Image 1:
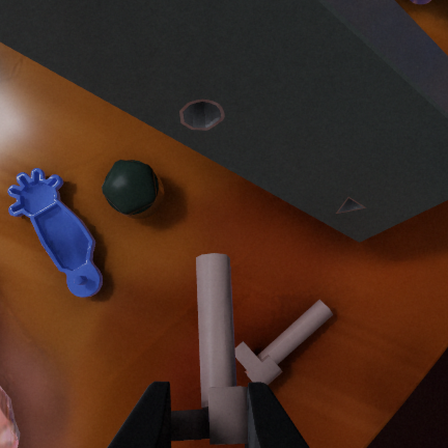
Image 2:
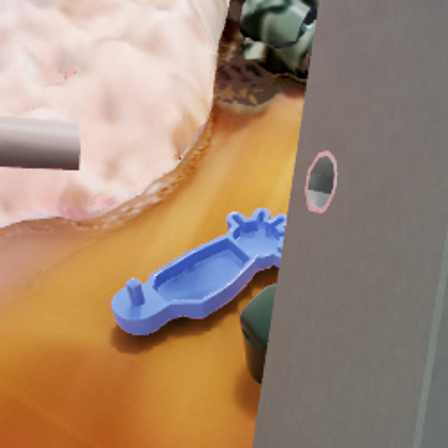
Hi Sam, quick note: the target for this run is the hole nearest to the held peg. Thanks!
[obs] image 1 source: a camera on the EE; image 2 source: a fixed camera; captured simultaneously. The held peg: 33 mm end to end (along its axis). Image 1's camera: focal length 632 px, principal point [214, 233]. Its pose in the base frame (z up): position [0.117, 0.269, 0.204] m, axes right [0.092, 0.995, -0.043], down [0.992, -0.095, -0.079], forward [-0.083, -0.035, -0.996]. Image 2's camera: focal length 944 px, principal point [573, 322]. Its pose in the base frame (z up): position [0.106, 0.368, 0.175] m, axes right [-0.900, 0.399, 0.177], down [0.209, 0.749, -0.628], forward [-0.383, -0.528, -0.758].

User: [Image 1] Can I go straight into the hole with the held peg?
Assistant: Not yet. Swing the held peg's back end 12° to the near side, pivoting on its leading end. Move the held peg 3 mm to the near side. Then guide it straight in.
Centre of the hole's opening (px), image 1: [201, 115]
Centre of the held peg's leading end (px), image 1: [212, 258]
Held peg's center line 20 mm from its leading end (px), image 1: [217, 368]
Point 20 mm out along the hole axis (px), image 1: [207, 194]
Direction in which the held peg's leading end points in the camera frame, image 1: [-0.04, -0.94, 0.33]
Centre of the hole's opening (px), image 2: [320, 182]
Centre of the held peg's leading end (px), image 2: [78, 148]
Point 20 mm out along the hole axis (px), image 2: [184, 153]
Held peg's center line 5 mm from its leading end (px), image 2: [32, 145]
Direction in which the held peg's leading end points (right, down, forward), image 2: [0.84, -0.02, 0.54]
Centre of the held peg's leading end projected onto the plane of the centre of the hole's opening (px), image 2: [313, 195]
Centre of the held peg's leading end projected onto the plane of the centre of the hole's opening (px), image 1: [202, 124]

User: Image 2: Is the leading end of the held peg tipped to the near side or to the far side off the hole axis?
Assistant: Near side
